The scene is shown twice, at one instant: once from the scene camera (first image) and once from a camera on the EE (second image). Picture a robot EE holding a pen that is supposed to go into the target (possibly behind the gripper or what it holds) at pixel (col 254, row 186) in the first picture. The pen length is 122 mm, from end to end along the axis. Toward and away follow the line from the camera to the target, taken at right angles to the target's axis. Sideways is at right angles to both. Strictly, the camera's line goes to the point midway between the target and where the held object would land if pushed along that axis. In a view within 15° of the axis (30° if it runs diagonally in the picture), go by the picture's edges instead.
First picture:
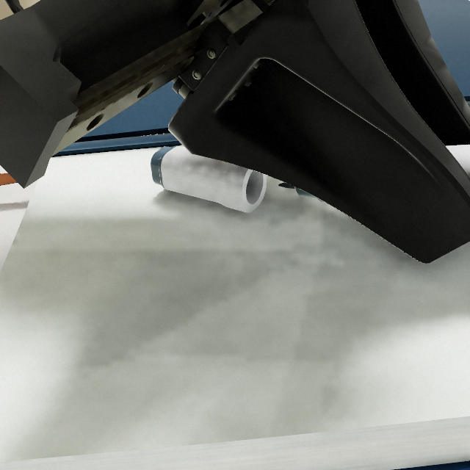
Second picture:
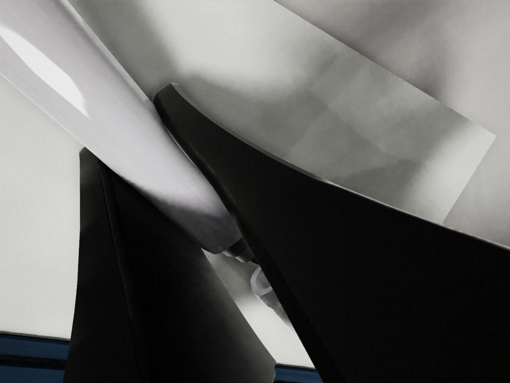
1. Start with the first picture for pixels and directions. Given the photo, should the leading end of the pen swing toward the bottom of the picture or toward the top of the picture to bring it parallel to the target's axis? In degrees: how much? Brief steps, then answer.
Leading end at (278, 185)
10 mm back along its center line: (308, 184)
If it were straight, that would be at (309, 191)
The difference has a component of 7.3 px toward the top of the picture
At about 3.42 px/mm, that's 7.3 / 3.42 = 2.1 mm
Its tail end leans asin(2.1 / 10) = 12° that way, so its leading end points toward the bottom of the picture
Final answer: 12° up
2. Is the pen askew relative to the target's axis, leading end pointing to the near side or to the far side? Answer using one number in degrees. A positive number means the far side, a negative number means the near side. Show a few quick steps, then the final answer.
Leading end at (278, 185)
10 mm back along its center line: (308, 184)
If it were straight, that would be at (309, 191)
The difference has a component of 1.7 px to the near side
At about 1.22 px/mm, that's 1.7 / 1.22 = 1.4 mm
Its tail end leans asin(1.4 / 10) = 8° that way, so its leading end points to the far side
Final answer: 8
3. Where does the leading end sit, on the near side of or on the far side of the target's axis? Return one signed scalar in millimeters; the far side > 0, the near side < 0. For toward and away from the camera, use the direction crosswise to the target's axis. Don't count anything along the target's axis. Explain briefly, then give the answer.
The first picture: leading end at (278, 185), target at (254, 186)
The second picture: leading end at (258, 263), target at (267, 275)
Let g be the gap along the axis, d the offset away from the first picture's camera, and s the offset downward in the first picture
s ≈ -2.0 mm
In the first picture it looks 7.0 mm out along the axis: 0.9 g + 0.44 d = 7.0
In the second picture it looks 0.0 mm across the axis (right is positive): -0.7 d + 0.71 s = 0.0
Solving: g = 8.8 mm, d = -2.0 mm
Final answer: -2.0
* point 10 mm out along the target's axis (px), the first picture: (283, 192)
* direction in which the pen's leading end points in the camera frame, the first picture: [-0.82, -0.02, 0.58]
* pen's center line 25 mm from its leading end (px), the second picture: (218, 223)
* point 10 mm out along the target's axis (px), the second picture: (253, 258)
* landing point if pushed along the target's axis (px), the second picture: (270, 279)
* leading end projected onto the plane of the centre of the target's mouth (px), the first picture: (253, 179)
